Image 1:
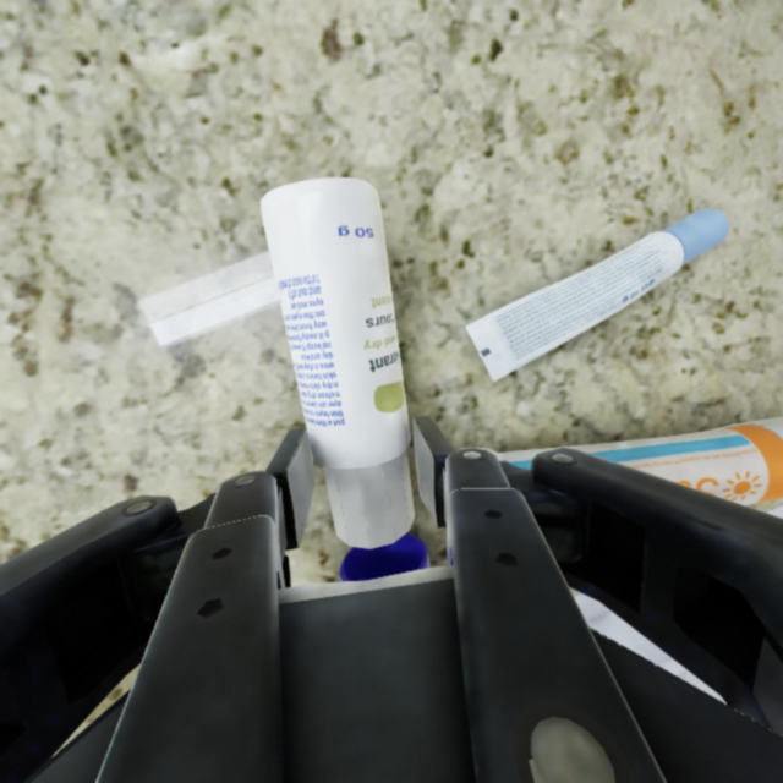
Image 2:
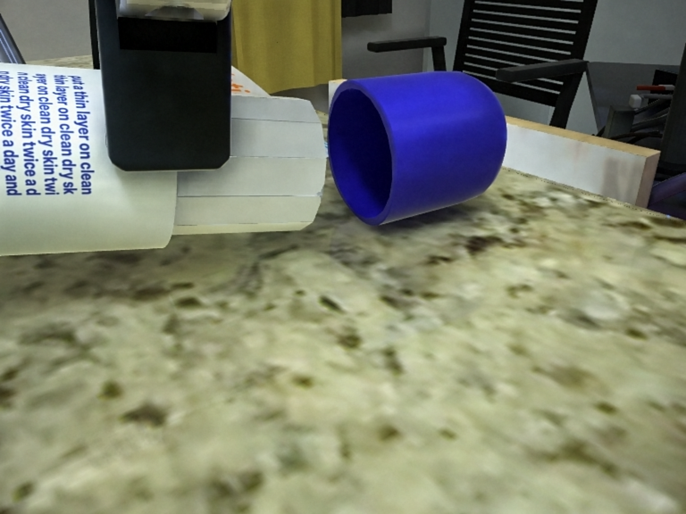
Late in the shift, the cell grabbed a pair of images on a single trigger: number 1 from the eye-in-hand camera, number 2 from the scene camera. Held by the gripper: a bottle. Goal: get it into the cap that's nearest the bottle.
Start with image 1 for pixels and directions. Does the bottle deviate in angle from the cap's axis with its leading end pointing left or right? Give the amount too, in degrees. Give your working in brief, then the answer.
Leading end at (374, 519)
50 mm back along its center line: (355, 403)
If it were straight, that would be at (352, 399)
The difference has a component of 2.3 px right
At about 2.67 px/mm, that's 2.3 / 2.67 = 0.9 mm
Its back end leans asin(0.9 / 50) = 1° that way, so its leading end points left
=> 1 degree left

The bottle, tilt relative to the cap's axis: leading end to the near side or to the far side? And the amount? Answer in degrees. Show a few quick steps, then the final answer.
If it were straight, the bottle would be seen about 64° from end-on
It's seen about 53° from end-on
Its back end leans 64 - 53 = 11° to the near side, so its leading end points to the far side
=> 11 degrees to the far side

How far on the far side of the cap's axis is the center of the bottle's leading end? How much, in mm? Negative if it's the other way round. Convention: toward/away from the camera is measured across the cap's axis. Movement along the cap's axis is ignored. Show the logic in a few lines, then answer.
Image 1: leading end at (374, 519), cap at (383, 557)
Image 2: leading end at (298, 164), cap at (358, 154)
Let g be the gap along the axis, d the offset away from image 1's camera, and s the offset to the right in image 1
s ≈ -0.8 mm
In image 1 it looks 14.5 mm out along the axis: 0.85 g + 0.53 d = 14.5
In image 2 it looks -0.3 mm across the axis (down is positive): 0.95 d - 0.3 s = -0.3
Solving: g = 17.4 mm, d = -0.6 mm
=> -0.6
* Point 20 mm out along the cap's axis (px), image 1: (375, 512)
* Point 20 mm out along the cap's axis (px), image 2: (287, 167)
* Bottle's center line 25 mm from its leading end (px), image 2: (198, 163)
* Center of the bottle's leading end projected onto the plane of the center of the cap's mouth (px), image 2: (359, 153)
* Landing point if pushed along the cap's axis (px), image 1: (382, 558)

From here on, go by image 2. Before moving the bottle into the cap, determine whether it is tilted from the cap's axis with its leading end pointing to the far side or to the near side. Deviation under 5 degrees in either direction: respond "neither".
neither

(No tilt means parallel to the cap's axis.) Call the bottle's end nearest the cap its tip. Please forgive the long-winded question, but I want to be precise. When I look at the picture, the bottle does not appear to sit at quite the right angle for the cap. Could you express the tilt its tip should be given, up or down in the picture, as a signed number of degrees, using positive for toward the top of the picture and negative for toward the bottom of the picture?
+10°

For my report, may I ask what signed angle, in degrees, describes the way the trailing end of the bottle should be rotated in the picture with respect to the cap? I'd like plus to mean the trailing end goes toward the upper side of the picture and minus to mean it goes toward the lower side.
-10°
